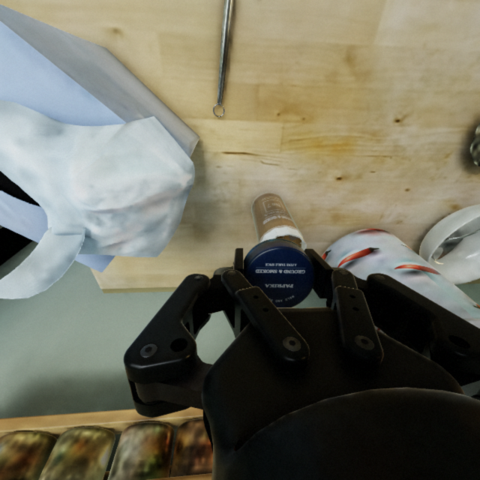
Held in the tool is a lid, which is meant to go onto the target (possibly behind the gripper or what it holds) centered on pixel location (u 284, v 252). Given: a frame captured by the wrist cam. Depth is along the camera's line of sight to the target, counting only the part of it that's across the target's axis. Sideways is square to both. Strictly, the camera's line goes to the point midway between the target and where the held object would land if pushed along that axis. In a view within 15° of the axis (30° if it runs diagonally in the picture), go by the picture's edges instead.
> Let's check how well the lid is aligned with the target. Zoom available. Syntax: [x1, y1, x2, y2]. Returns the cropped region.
[190, 180, 350, 340]
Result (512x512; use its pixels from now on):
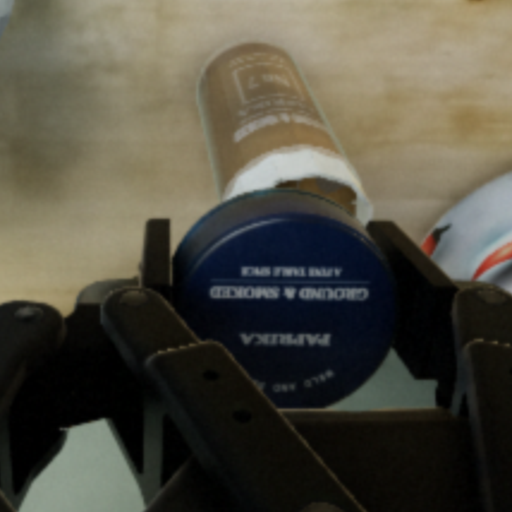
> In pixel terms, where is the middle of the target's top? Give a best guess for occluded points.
(301, 233)
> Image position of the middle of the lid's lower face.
(273, 288)
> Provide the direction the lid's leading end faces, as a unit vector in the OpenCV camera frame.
[-0.02, -0.33, 0.95]
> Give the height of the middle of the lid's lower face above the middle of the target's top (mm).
44
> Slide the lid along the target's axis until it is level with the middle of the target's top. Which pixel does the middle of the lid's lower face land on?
(242, 186)
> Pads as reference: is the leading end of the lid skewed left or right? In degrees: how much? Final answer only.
1 degree right
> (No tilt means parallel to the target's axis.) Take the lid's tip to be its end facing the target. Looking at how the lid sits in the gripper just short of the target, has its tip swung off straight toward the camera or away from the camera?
Its tip has swung 16° away from the camera.
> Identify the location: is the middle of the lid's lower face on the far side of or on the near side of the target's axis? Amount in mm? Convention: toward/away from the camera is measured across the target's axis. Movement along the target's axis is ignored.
25 mm to the near side
